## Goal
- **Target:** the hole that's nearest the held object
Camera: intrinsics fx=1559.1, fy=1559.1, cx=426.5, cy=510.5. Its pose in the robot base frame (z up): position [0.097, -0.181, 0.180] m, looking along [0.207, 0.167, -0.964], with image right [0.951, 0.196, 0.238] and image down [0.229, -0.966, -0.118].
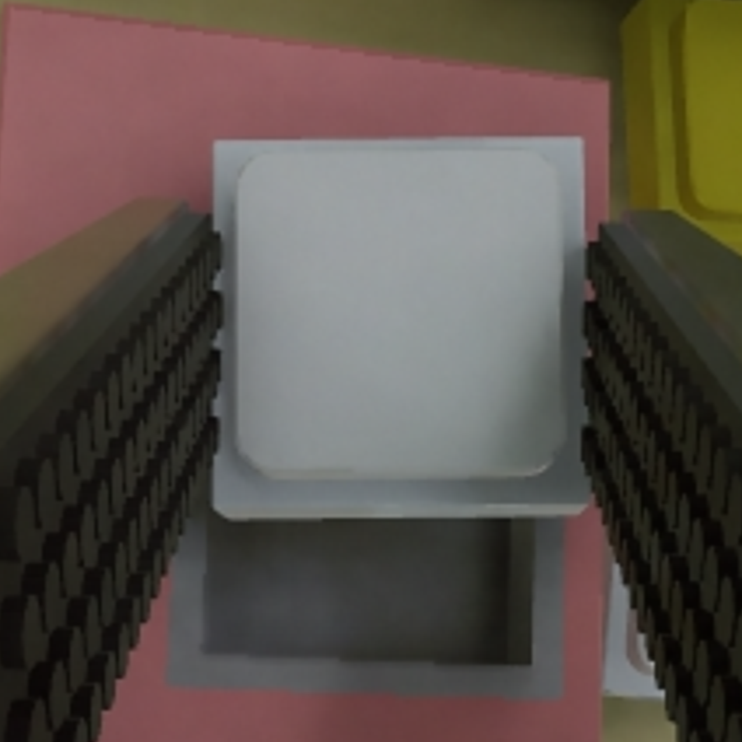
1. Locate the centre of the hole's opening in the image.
[376, 493]
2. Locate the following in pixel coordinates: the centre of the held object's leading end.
[400, 343]
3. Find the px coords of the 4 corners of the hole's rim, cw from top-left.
[217, 316], [538, 344], [531, 666], [200, 654]
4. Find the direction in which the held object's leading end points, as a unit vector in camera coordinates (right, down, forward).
[-0.01, 0.10, 0.99]
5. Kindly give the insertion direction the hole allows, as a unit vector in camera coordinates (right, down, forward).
[-0.24, 0.12, 0.96]
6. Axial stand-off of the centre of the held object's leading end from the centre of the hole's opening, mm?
Hard to tell when looking along the axis: roughly 5 to 21 mm. A side view would help.
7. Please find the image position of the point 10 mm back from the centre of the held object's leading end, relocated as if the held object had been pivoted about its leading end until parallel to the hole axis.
[427, 317]
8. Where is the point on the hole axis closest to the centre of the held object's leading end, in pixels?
[407, 473]
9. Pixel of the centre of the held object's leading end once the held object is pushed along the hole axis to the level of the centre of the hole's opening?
[370, 374]
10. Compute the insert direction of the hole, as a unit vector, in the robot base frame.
[0.00, 0.00, -1.00]
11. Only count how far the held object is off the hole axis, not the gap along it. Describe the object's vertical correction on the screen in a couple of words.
Move it down
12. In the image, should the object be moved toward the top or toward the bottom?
Bottom
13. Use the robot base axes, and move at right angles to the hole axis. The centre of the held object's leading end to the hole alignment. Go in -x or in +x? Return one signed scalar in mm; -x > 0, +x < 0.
-3.0
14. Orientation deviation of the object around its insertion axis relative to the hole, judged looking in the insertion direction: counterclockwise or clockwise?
counterclockwise
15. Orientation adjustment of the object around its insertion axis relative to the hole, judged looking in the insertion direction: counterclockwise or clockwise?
clockwise
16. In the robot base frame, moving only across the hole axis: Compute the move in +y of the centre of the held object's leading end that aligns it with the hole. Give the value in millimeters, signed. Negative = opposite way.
-11.3
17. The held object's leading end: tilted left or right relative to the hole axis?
right
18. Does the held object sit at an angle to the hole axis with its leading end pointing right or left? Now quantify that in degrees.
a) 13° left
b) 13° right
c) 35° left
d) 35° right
b
